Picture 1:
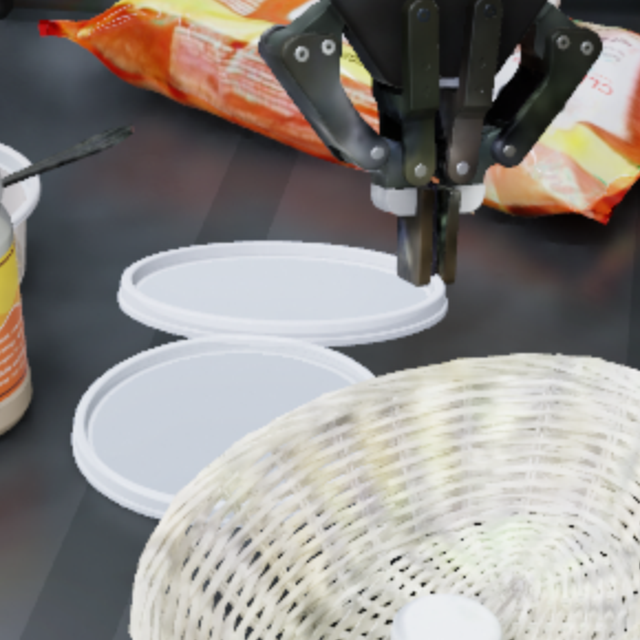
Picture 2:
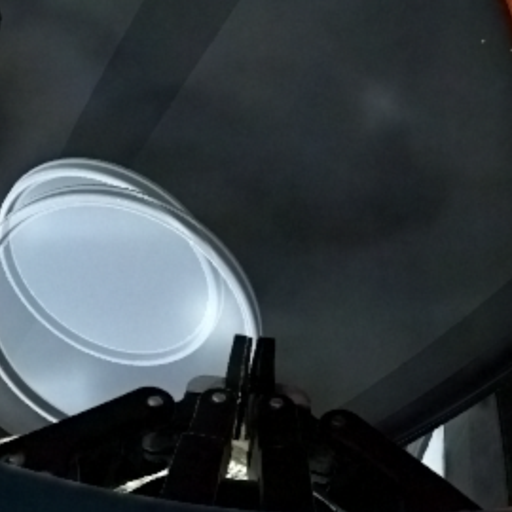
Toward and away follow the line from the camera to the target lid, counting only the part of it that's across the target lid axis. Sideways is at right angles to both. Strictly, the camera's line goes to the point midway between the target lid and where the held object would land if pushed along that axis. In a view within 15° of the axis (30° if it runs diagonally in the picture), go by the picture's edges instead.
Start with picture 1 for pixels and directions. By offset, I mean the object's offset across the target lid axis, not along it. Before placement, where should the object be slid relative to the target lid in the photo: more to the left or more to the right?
It should be slid more to the left.
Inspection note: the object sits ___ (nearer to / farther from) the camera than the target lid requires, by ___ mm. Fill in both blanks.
Farther from, 17 mm
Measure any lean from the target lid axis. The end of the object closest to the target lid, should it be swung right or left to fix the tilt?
It should be swung right.
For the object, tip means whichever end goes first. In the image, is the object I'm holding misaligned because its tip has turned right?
No
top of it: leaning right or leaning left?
right
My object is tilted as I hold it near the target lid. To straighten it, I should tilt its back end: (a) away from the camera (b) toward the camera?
b
